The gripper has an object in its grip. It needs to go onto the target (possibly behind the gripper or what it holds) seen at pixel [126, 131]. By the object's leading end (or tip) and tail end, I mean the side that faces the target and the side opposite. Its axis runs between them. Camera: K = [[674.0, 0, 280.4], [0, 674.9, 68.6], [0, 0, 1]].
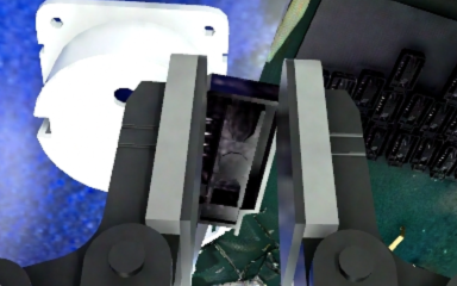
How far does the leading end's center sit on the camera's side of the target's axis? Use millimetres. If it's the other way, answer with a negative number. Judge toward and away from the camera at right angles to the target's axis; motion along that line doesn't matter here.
5.8
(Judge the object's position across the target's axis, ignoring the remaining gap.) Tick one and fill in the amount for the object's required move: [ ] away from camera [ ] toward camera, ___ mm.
Away from camera, 5.8 mm
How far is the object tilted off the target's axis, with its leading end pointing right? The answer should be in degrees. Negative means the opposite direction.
1
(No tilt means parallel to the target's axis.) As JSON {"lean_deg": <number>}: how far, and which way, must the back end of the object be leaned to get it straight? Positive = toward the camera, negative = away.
{"lean_deg": -7}
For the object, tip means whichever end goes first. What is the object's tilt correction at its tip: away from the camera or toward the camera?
The tip needs 7° toward the camera.
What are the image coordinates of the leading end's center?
(229,144)
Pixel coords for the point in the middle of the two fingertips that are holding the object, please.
(242,115)
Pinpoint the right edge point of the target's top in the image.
(217,141)
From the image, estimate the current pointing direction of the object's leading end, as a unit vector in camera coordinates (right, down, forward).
[-0.04, -0.45, 0.89]
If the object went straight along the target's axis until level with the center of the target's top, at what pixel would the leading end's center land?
(230,123)
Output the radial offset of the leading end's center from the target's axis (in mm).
23.9
